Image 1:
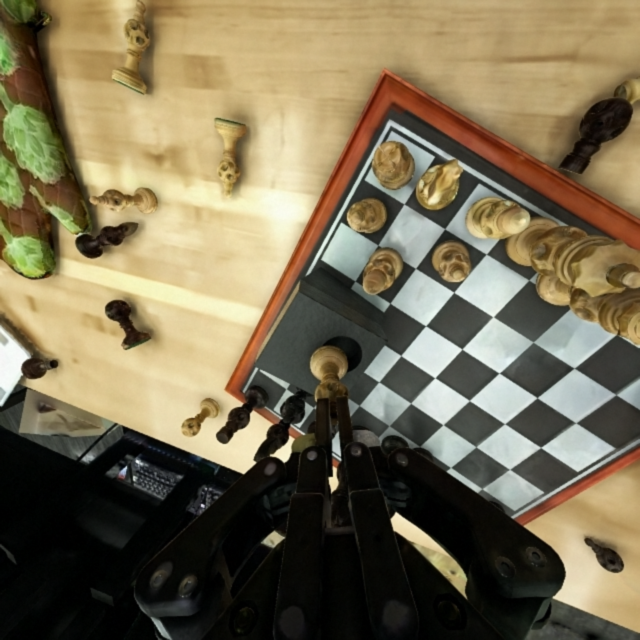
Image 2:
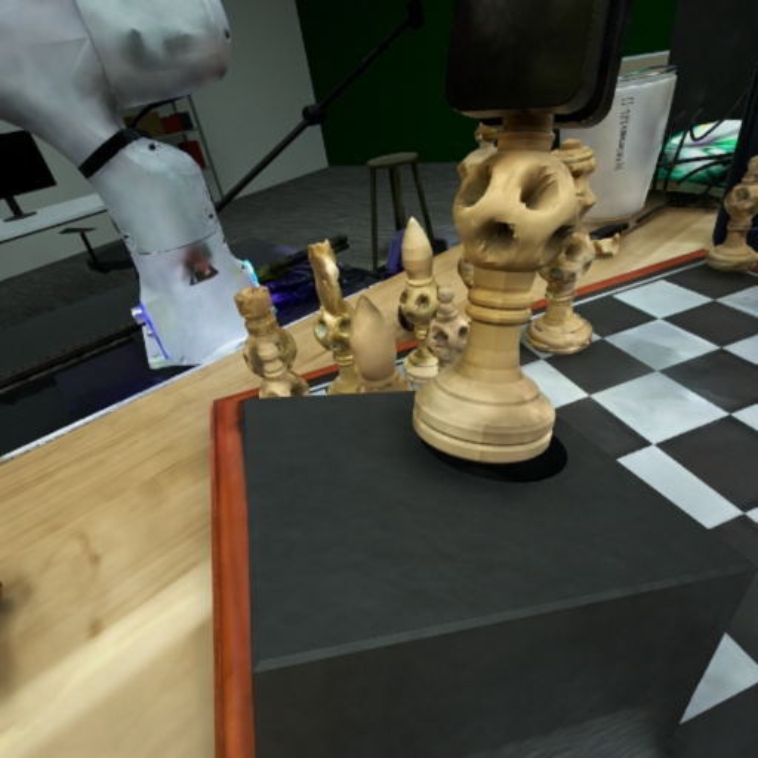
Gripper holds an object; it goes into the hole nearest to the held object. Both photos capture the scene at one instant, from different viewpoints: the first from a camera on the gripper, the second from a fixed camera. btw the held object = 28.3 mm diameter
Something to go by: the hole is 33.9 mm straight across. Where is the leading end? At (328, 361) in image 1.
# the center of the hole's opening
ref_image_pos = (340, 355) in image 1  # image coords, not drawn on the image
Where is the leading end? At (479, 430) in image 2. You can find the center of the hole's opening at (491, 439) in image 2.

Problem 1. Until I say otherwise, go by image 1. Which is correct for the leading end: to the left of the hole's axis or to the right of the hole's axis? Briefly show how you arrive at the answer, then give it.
Leading end at (328, 361), hole at (340, 355)
Gap along the axis ≈ 6.6 mm
Pushed straight in, it lands at (328, 357)
Its miss has a component of 12.5 px left
Scale that way ≈ 1.27 px/mm
Offset = 12.5 / 1.27 = 9.8 mm
Answer: Left

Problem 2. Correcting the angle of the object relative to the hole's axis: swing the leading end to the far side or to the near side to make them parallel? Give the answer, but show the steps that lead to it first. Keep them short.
Leading end at (328, 361)
50 mm back along its center line: (331, 401)
If it were straight, that would be at (331, 404)
The difference has a component of 2.6 px to the near side
At about 1.32 px/mm, that's 2.6 / 1.32 = 2.0 mm
Its back end leans asin(2.0 / 50) = 2° that way, so its leading end points to the far side
Answer: Near side
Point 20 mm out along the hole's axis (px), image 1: (342, 369)
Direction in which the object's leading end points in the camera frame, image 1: [-0.01, -0.36, 0.93]
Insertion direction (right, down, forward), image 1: [-0.01, -0.39, 0.92]
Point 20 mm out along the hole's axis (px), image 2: (506, 359)
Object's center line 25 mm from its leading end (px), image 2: (495, 313)
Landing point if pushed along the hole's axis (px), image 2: (474, 456)

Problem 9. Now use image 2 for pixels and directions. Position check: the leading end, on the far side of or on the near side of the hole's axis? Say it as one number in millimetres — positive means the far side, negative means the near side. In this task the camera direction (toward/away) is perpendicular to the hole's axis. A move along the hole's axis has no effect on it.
-9.4

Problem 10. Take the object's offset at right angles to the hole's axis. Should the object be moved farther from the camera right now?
Yes

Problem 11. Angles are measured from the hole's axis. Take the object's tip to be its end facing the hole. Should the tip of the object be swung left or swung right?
It should be swung left.
